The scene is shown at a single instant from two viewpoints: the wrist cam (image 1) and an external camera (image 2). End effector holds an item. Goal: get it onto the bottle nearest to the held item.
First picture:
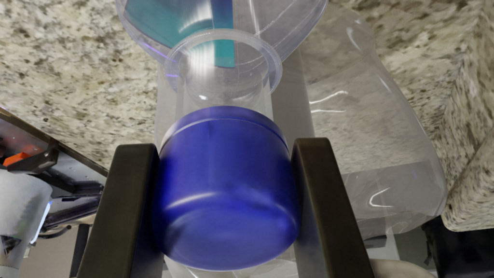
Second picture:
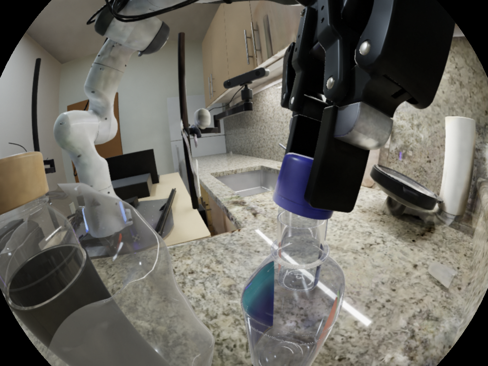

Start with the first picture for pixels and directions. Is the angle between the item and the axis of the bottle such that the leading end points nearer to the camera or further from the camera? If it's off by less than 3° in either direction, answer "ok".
Further

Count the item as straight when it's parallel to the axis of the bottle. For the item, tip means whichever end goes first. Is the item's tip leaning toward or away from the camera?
It's leaning away from the camera.
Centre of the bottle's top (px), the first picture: [224, 133]
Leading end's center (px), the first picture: [224, 155]
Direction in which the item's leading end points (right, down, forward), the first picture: [-0.07, -0.68, 0.73]
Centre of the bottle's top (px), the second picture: [302, 217]
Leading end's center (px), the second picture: [302, 205]
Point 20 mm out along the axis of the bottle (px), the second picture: [302, 178]
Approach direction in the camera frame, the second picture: [0.08, 0.96, 0.25]
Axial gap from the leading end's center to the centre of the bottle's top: 6.1 mm
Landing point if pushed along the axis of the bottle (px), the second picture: [301, 217]
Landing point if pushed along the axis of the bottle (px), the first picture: [224, 134]

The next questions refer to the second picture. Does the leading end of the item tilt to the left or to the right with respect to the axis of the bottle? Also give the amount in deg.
Left, 16.3°

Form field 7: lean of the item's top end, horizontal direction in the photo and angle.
Right, 16.3°
